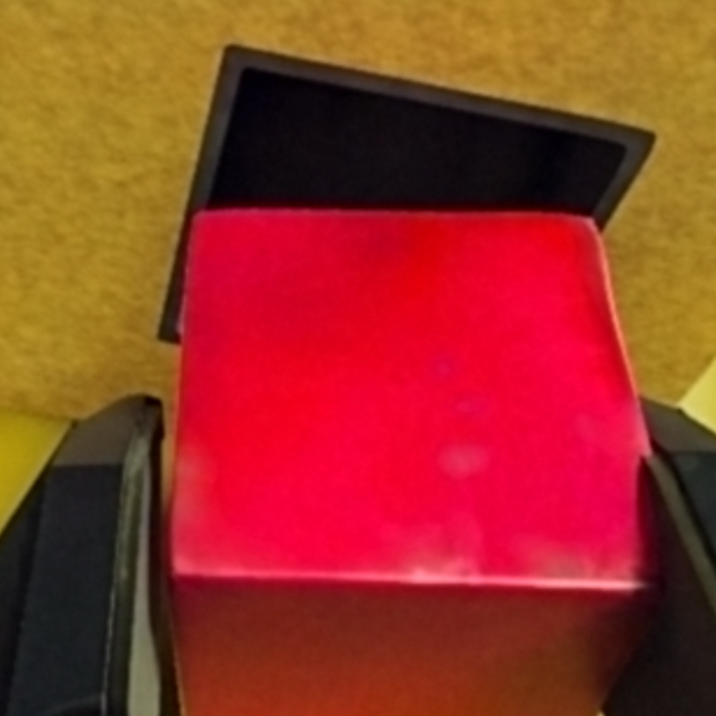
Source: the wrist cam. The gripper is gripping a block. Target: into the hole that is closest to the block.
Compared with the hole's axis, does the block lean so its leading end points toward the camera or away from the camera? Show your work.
If it were straight, the block would be seen about 50° from end-on
It's seen about 52° from end-on
Its back end leans 52 - 50 = 2° away from the camera, so its leading end points toward the camera
Answer: toward
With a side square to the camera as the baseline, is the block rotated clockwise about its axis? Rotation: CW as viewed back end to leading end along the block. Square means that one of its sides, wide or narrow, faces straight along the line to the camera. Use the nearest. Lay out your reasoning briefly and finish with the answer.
Across its leading end, its midline runs from (196, 334) to (559, 341)
Square to the camera, that would run from (198, 348) to (562, 327)
So it's rolled about 7° clockwise
Answer: yes
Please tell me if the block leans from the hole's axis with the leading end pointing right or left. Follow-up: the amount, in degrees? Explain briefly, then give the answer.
Leading end at (376, 338)
30 mm back along its center line: (389, 590)
If it were straight, that would be at (380, 584)
The difference has a component of 8.4 px right
At about 10.82 px/mm, that's 8.4 / 10.82 = 0.8 mm
Its back end leans asin(0.8 / 30) = 2° that way, so its leading end points left
Answer: left, 2°
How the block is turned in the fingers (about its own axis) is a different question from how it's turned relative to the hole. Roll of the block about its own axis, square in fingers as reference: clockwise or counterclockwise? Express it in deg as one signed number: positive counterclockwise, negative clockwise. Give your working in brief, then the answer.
Across its leading end, its midline runs from (196, 334) to (559, 341)
Square in the fingers, that would run from (197, 337) to (560, 338)
So it's rolled about 2° clockwise
Answer: -2
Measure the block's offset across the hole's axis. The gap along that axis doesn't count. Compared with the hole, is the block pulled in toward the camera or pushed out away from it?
Pushed out
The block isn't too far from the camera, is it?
Yes, it is.
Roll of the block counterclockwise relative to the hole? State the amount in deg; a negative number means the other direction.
12
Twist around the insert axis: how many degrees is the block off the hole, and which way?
12°, counterclockwise
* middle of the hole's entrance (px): (381, 249)
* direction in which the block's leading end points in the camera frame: [0.05, -0.81, 0.58]
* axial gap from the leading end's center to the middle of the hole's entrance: 9.7 mm
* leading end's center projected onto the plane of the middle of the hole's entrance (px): (375, 272)
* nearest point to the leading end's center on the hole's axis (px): (382, 315)
